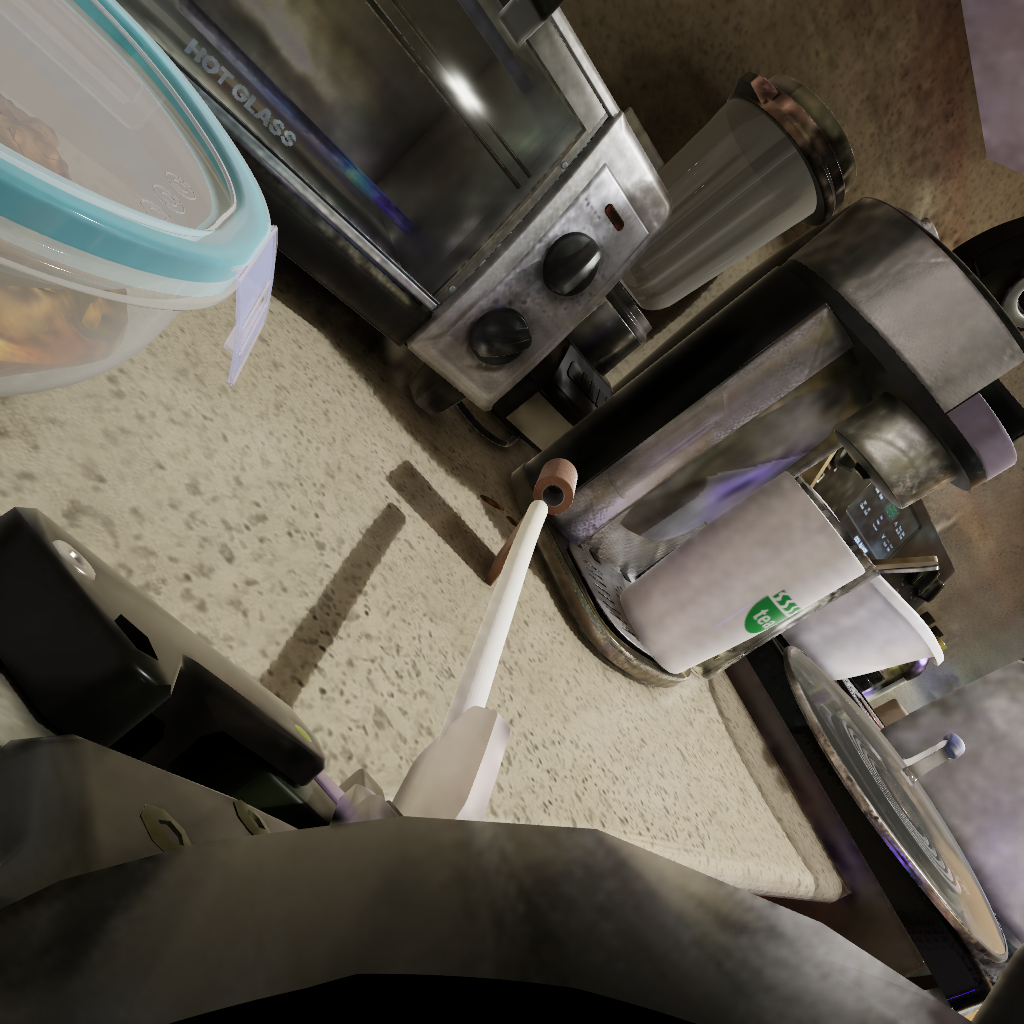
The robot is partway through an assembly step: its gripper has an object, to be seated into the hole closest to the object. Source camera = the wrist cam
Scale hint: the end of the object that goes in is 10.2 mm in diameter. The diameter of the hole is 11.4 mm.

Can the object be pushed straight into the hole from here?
Not yet. Tilt the object's rear end 3° right and 3° closer to the camera, pivoting on its leading end. Shift the object 5.0 mm right and 4.3 mm closer to the camera. Then slide it straight in.
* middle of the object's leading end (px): (539, 508)
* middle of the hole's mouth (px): (553, 495)
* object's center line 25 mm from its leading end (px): (530, 525)
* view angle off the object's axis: 22°
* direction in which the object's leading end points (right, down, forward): [0.20, -0.34, 0.92]
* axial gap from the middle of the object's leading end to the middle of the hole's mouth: 13.9 mm
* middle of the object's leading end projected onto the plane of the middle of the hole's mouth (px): (541, 500)
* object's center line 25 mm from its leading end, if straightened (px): (533, 523)
